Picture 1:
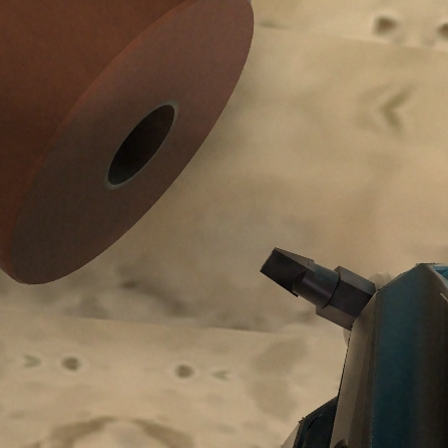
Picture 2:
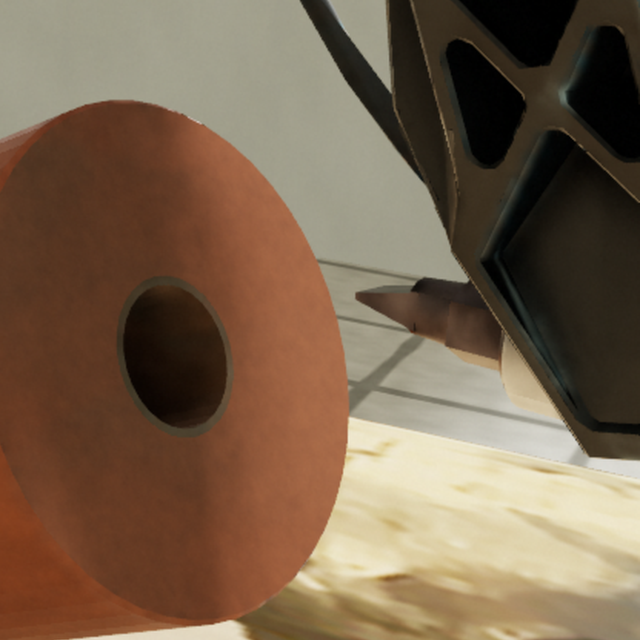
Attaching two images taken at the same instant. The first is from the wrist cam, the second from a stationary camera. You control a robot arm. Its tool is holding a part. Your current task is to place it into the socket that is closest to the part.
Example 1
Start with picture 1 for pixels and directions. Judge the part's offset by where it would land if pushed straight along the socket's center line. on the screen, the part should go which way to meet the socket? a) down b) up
b
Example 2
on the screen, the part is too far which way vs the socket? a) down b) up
a
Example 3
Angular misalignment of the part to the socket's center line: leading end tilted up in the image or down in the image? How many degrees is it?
Down, 11 deg
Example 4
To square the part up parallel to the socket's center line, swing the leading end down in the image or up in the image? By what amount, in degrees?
Up, 11 deg
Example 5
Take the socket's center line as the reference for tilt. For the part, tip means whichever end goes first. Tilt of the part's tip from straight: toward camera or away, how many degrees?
Toward, 22°
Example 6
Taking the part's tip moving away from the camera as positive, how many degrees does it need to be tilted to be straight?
22°
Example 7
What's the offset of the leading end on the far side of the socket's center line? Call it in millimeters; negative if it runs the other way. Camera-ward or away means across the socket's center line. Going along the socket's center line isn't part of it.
-0.6
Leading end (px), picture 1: (267, 259)
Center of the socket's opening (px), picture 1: (141, 145)
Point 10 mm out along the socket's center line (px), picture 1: (197, 189)
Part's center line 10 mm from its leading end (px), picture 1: (330, 291)
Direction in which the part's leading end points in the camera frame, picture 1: [-0.86, -0.44, -0.26]
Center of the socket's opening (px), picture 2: (176, 356)
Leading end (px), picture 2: (369, 292)
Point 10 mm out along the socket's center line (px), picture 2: (258, 335)
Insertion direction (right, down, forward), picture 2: [-0.60, 0.19, 0.78]
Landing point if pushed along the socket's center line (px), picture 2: (164, 345)
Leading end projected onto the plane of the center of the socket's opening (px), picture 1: (133, 153)
